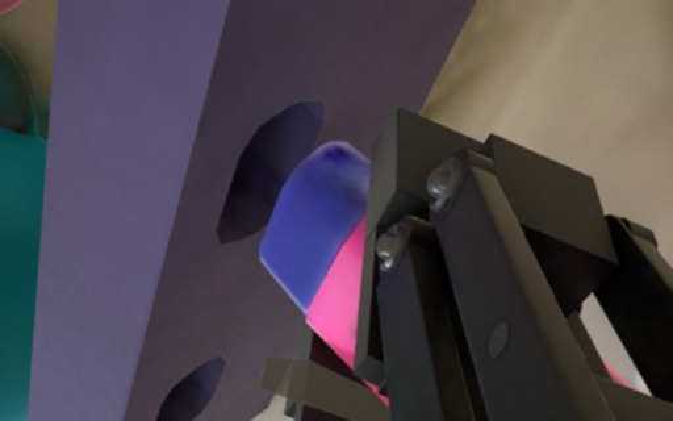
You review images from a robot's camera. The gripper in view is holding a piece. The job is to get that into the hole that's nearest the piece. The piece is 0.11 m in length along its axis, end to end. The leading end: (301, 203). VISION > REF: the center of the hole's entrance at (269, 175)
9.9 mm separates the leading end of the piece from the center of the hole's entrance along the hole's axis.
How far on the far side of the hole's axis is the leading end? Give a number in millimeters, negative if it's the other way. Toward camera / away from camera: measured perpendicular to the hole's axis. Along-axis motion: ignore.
-8
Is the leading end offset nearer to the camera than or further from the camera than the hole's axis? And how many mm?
8 mm nearer
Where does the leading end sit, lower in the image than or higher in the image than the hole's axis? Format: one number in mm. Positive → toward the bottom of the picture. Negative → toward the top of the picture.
0
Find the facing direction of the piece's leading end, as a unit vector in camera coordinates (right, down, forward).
[-0.68, -0.66, 0.32]
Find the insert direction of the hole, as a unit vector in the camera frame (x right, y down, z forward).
[-0.68, -0.66, 0.33]
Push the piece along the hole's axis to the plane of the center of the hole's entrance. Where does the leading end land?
(255, 157)
